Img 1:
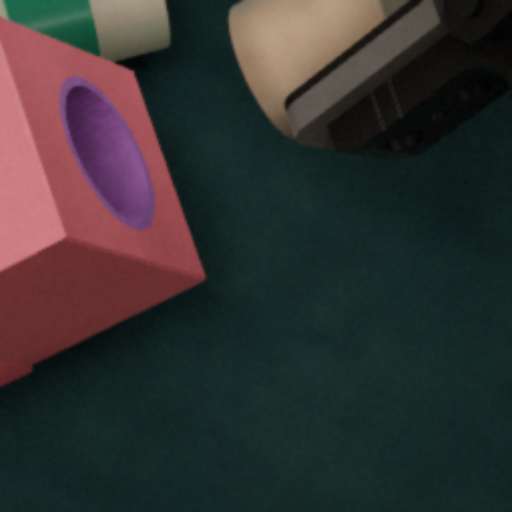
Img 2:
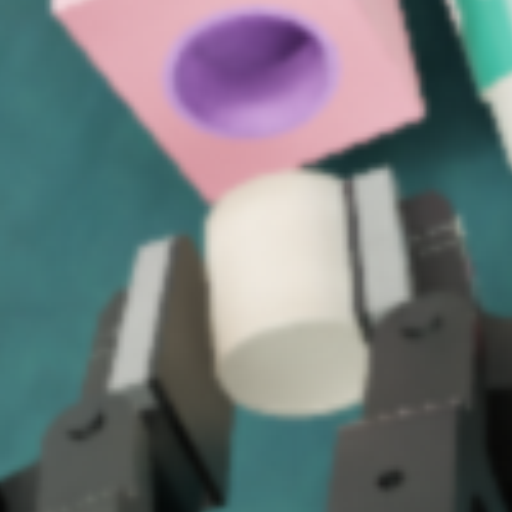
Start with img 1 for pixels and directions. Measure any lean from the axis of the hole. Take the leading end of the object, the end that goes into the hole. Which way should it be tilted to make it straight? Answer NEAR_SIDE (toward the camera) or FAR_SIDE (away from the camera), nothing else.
FAR_SIDE
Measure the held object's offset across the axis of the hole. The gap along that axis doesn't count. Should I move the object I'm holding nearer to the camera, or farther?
I should move it nearer.
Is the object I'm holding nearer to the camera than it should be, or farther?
It's farther than it should be.
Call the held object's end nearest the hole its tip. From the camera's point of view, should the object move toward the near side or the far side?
Toward the near side.
